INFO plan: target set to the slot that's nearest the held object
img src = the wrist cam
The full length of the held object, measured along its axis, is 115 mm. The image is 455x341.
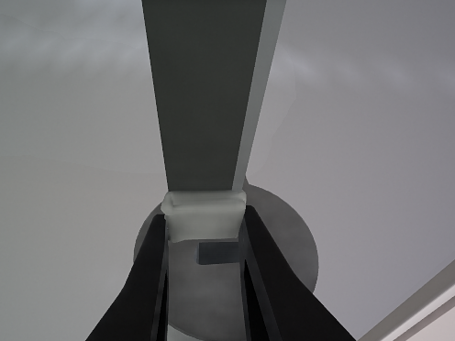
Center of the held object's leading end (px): [204, 232]
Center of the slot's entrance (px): [226, 253]
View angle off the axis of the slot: 29.7°
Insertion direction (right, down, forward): [-0.06, 0.55, 0.83]
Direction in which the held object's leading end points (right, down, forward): [-0.06, 0.32, 0.94]
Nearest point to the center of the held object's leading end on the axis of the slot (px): [233, 201]
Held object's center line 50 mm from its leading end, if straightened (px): [208, 113]
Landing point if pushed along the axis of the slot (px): [202, 281]
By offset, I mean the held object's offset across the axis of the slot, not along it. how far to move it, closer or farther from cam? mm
farther, 12.9 mm
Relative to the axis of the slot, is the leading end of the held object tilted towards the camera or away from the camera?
Away
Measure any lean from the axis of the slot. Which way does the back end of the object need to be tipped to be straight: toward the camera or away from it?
The back end needs to be tipped away from the camera.
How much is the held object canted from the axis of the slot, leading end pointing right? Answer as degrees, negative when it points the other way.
-1.1
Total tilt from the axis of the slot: 14.5°
